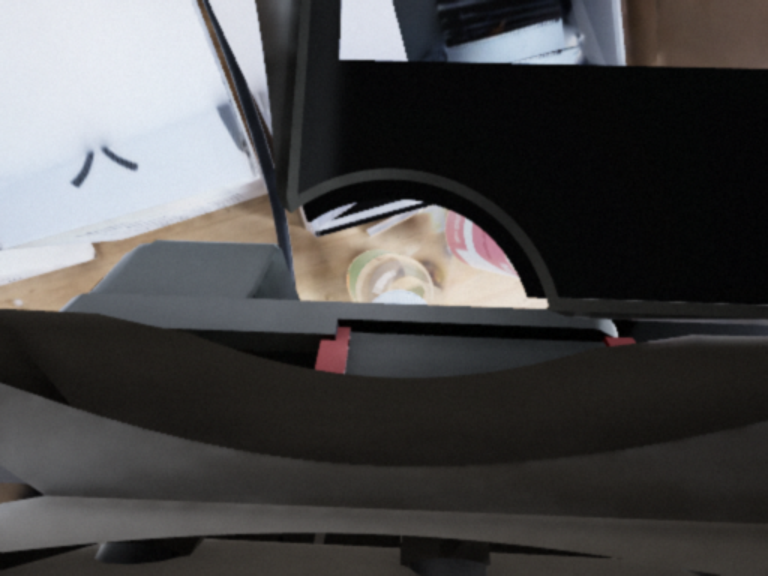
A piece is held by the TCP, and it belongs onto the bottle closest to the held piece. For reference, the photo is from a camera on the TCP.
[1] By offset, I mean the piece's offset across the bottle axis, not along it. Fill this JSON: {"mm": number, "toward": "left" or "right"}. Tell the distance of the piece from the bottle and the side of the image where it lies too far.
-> {"mm": 14, "toward": "left"}

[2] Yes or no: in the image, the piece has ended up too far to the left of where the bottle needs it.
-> Yes

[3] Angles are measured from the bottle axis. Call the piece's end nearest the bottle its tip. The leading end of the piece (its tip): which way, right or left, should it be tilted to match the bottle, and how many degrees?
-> Left, 16°

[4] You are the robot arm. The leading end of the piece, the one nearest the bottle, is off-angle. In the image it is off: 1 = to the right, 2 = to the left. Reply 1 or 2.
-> 1

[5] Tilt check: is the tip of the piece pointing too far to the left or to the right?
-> right

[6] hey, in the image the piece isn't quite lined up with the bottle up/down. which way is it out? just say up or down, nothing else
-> down

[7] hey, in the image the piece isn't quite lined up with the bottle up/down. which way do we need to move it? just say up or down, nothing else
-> up

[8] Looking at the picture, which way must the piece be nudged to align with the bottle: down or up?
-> Up
